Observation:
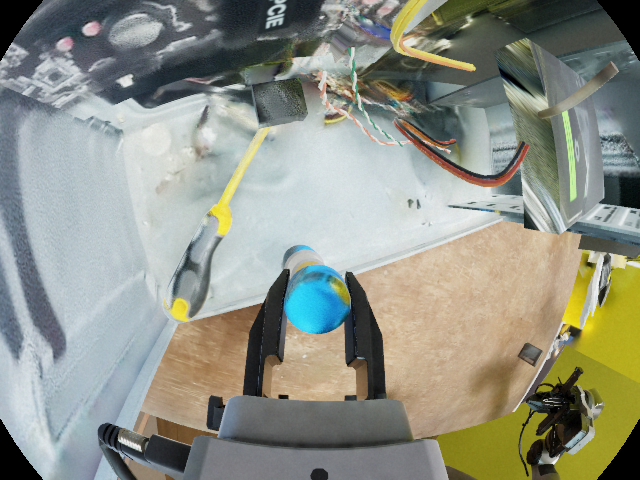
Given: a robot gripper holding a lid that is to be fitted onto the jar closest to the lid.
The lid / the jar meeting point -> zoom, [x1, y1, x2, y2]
[230, 220, 350, 340]
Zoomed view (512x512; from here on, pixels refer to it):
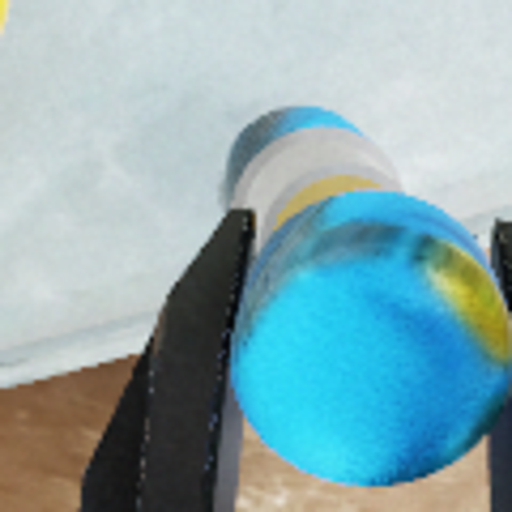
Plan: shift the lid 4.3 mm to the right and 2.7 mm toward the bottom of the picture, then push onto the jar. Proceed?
No. Tilt the lid's rear end 13.5° to the right, pivoting on its leading end. Then make that move, and guide it straight on.
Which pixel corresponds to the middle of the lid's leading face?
(371, 311)
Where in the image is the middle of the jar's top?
(341, 243)
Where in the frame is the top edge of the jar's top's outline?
(340, 162)
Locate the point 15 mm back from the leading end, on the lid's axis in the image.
(373, 358)
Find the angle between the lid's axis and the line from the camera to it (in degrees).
22.0°
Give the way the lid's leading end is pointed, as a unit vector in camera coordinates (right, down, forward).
[-0.03, -0.17, 0.98]
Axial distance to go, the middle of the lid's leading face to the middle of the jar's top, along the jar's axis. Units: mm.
36.2 mm
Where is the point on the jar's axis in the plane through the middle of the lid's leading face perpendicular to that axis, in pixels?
(402, 327)
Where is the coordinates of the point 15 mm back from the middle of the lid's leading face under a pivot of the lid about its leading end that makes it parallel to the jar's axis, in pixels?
(403, 357)
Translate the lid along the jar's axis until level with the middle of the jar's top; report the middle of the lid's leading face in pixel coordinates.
(315, 229)
